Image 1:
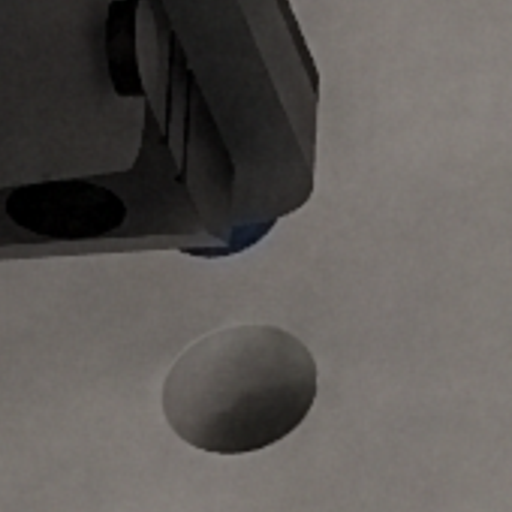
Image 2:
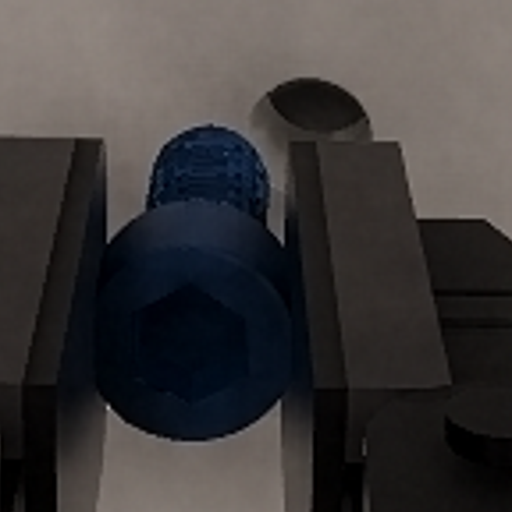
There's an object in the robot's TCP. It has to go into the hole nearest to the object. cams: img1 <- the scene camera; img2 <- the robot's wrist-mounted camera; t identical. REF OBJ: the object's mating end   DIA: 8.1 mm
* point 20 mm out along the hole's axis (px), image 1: (171,182)
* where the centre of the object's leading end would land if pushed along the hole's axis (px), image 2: (224,134)
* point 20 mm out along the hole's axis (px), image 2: (286,240)
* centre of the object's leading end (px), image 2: (210,181)
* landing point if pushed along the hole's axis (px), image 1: (246,300)
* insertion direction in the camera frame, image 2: [0.10, -0.29, 0.95]
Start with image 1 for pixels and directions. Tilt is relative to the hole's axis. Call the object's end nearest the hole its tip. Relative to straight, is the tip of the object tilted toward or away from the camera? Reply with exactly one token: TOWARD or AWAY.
AWAY
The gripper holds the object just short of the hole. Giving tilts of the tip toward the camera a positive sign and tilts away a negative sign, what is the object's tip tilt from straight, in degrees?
-4°
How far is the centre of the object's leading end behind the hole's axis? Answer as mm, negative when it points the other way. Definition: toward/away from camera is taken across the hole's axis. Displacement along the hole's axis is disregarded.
5.8
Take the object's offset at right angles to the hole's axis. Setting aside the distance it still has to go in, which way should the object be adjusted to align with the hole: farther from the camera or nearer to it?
Nearer
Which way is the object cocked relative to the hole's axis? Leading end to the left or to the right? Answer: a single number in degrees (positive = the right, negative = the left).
1
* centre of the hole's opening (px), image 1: (238,386)
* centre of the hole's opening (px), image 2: (308,138)
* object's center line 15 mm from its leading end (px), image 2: (200,262)
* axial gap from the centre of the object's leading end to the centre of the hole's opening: 9.8 mm
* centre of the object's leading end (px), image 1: (214,201)
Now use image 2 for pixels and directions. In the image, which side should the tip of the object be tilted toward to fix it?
Right
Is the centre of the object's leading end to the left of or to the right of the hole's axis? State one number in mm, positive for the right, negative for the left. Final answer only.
-6.0
